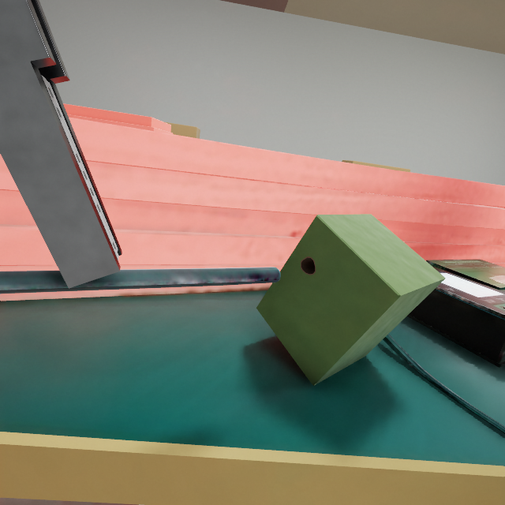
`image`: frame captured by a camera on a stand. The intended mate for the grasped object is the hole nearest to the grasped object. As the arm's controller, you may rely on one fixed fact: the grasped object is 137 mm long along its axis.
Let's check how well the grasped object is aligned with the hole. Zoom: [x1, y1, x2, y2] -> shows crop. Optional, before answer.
[200, 190, 390, 380]
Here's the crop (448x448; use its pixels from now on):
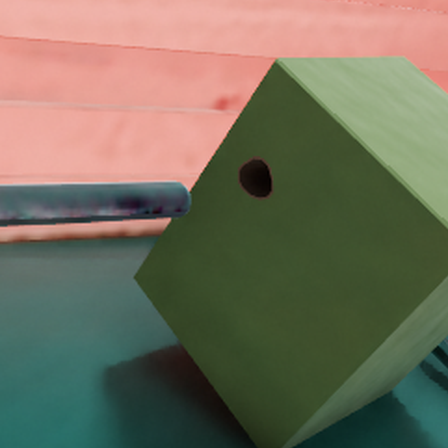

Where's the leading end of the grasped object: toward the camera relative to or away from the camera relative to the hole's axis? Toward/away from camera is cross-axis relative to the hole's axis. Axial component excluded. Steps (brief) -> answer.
Leading end at (184, 199), hole at (255, 179)
Gap along the axis ≈ 28.0 mm
Pushed straight in, it lands at (294, 178)
Its miss has a component of 38.3 px toward the camera
Scale that way ≈ 4.6 px/mm
Offset = 38.3 / 4.6 = 8.3 mm
Answer: toward

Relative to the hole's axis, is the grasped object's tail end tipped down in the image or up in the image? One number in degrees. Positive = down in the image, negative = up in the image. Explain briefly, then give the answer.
Leading end at (184, 199)
20 mm back along its center line: (65, 202)
If it were straight, that would be at (81, 218)
The difference has a component of 18.9 px up in the image
At about 7.5 px/mm, that's 18.9 / 7.5 = 2.5 mm
Its tail end leans asin(2.5 / 20) = 7° that way, so its leading end points down in the image
Answer: -7

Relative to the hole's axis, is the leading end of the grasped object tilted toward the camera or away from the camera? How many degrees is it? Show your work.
If it were straight, the grasped object would be seen about 43° from end-on
It's seen about 53° from end-on
Its tail end leans 53 - 43 = 10° away from the camera, so its leading end points toward the camera
Answer: 10° toward

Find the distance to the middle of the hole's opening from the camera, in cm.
14.8 cm
